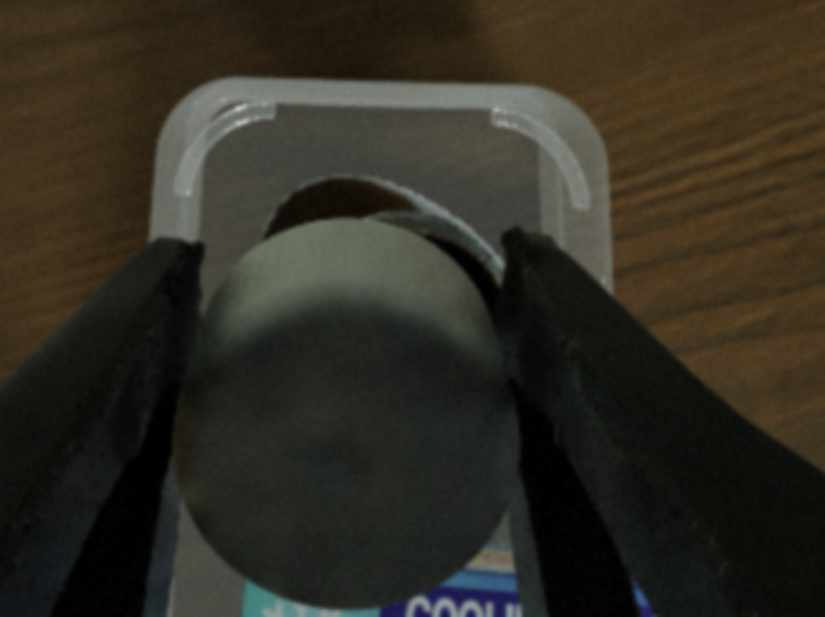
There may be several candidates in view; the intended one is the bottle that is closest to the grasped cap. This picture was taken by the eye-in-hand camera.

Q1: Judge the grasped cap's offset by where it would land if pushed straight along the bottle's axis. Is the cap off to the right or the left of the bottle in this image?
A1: The left

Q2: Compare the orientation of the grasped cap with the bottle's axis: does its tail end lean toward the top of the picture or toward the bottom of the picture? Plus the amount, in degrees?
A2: down, 20°

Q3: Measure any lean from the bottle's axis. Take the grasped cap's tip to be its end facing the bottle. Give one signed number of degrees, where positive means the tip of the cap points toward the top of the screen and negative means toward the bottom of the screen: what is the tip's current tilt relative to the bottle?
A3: 20
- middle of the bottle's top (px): (412, 336)
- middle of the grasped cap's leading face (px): (347, 362)
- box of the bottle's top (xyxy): [310, 231, 514, 446]
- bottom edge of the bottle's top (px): (414, 447)
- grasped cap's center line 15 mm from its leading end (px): (345, 455)
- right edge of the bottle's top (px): (515, 336)

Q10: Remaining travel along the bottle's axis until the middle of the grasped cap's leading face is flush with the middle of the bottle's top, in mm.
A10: Can't tell exactly from nearly end-on: roughly 13 to 25 mm. A side view would settle it.
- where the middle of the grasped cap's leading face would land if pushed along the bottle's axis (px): (347, 333)
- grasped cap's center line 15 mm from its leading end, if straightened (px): (346, 392)
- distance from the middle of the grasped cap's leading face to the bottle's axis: 7.9 mm
